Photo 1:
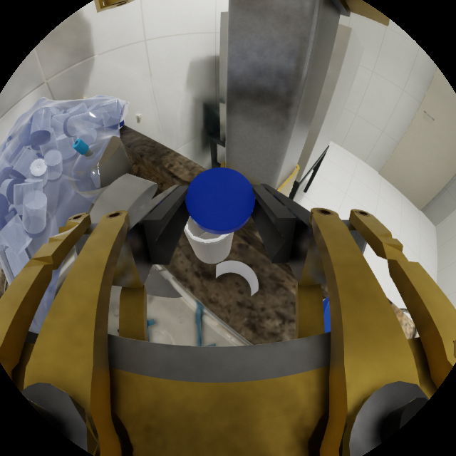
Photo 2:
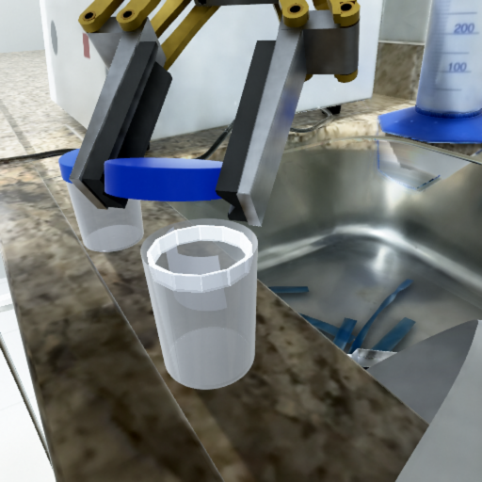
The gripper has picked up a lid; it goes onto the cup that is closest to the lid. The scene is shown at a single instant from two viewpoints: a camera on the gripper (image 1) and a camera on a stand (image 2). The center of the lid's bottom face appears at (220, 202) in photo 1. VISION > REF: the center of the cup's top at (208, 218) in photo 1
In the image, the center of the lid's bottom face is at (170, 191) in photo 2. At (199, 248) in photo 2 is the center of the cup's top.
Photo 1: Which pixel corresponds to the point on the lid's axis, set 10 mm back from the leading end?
(220, 196)
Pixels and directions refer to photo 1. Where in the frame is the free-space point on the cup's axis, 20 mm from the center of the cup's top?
(206, 203)
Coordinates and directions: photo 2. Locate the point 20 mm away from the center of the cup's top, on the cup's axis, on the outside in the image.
(195, 199)
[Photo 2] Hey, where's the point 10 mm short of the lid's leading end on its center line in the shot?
(170, 163)
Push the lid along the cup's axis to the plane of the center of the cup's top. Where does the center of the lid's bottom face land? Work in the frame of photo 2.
(177, 244)
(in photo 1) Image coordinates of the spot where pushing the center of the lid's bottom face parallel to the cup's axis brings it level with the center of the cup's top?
(220, 219)
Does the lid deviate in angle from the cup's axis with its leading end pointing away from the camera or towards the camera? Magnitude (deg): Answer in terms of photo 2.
Towards, 14°
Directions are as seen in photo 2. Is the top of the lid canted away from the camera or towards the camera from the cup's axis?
Away
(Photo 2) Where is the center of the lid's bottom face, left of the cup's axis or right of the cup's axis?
Left
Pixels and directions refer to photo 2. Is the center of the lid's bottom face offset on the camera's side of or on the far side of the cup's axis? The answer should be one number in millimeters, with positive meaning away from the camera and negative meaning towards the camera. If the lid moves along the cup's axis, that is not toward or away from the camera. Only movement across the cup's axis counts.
+4.9
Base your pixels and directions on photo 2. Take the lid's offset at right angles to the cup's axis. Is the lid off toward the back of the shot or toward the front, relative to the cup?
Toward the back
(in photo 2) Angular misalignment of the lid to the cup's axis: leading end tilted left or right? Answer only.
Left
